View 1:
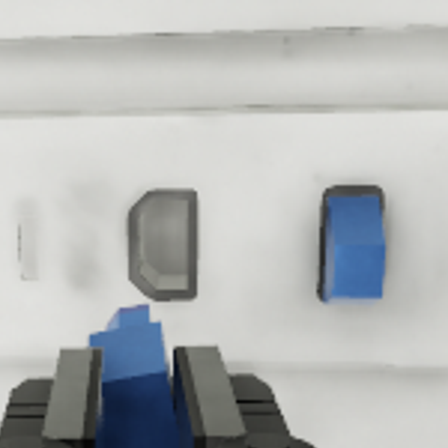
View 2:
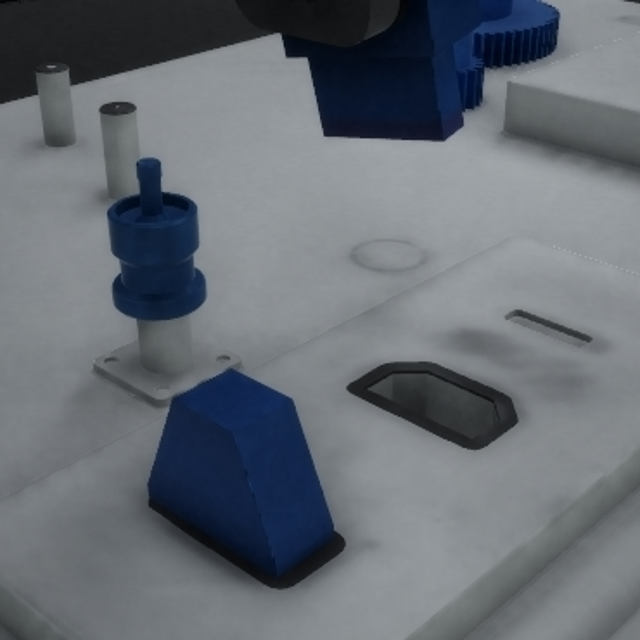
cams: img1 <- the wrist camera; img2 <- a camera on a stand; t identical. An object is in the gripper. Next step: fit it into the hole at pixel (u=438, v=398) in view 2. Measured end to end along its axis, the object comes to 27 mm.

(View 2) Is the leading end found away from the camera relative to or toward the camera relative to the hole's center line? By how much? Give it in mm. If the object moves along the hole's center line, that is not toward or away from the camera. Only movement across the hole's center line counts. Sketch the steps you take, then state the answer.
View 2: leading end at [397, 128], hole at [438, 398]
View 1: leading end at [135, 352], hole at [162, 246]
Let g be the gap along the axis, d the offset away from view 2's camera, and s the offset to the right in view 2
s ≈ -7.1 mm
In view 2 it looks 33.9 mm out along the axis: 0.85 g + 0.53 d + 0.01 s = 33.9
In view 1 it looks 18.8 mm out along the axis: 0.24 g + 0.81 d - 0.53 s = 18.8
Solving: g = 34.8 mm, d = 8.2 mm
Final answer: 8.2 mm away
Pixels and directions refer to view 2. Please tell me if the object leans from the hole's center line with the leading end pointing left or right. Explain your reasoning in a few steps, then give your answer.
Leading end at [397, 128]
10 mm back along its center line: [384, 50]
If it were straight, that would be at [400, 49]
The difference has a component of 15.9 px left
At about 8.16 px/mm, that's 15.9 / 8.16 = 1.9 mm
Its rear end leans asin(1.9 / 10) = 11° that way, so its leading end points right
Final answer: right
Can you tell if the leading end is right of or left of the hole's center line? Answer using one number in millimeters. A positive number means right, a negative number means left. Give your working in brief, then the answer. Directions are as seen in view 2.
Leading end at [397, 128], hole at [438, 398]
Gap along the axis ≈ 35.2 mm
Pushed straight in, it lands at [389, 366]
Its miss has a component of 50.9 px left
Scale that way ≈ 7.15 px/mm
Offset = 50.9 / 7.15 = 7.1 mm
Final answer: -7.1
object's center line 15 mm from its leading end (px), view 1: [137, 395]
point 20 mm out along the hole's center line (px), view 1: [153, 271]
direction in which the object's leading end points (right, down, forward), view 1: [0.03, -0.49, 0.87]
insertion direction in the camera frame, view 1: [0.16, -0.35, 0.92]
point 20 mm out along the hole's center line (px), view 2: [446, 265]
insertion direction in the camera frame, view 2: [0.00, 0.86, 0.51]
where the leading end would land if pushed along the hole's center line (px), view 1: [153, 295]
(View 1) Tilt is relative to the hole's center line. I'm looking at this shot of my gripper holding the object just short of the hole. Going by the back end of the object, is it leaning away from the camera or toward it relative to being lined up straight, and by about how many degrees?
Away from the camera, 6°
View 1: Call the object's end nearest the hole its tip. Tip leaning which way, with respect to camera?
Toward the camera.
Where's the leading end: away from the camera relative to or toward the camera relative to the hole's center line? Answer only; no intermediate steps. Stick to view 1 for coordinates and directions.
away
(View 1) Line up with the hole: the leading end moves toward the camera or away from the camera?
toward
